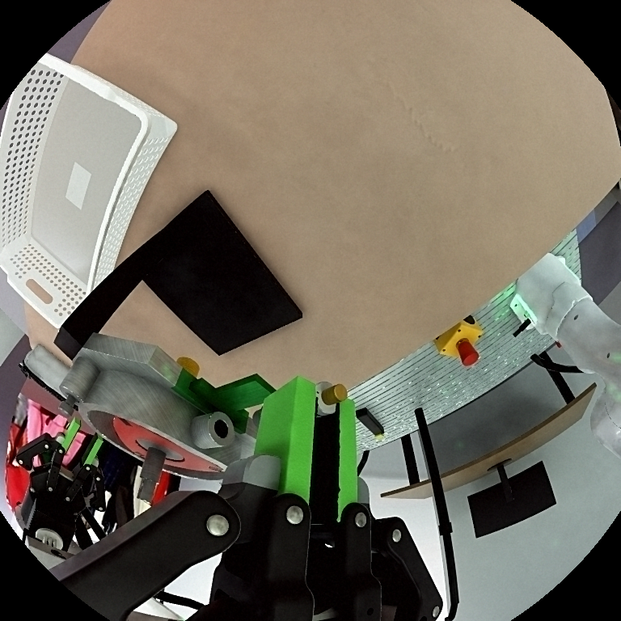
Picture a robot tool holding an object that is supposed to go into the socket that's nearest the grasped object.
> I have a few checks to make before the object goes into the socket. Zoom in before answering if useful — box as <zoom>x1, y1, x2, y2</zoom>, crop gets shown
<zoom>190, 380, 290, 480</zoom>
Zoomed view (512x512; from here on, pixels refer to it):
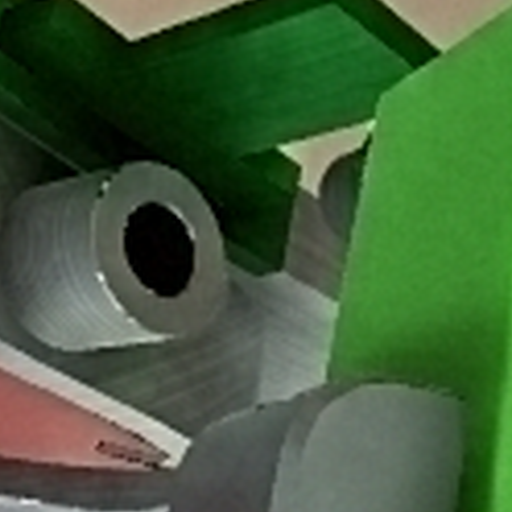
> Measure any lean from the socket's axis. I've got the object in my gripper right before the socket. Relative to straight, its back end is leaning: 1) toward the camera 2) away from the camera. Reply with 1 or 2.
1
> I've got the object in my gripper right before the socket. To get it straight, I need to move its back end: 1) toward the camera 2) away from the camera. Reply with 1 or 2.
2
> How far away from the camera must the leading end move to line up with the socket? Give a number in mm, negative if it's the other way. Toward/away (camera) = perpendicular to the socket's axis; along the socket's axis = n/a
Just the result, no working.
-2.1
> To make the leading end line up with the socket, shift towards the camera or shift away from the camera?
towards
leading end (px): x=362, y=200
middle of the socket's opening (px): x=161, y=248
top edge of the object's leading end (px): x=348, y=152
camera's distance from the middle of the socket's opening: 14.8 cm
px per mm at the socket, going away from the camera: 6.4
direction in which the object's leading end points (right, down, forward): [-0.60, 0.47, 0.64]
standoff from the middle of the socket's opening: 26.9 mm
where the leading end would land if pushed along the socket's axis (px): x=175, y=247
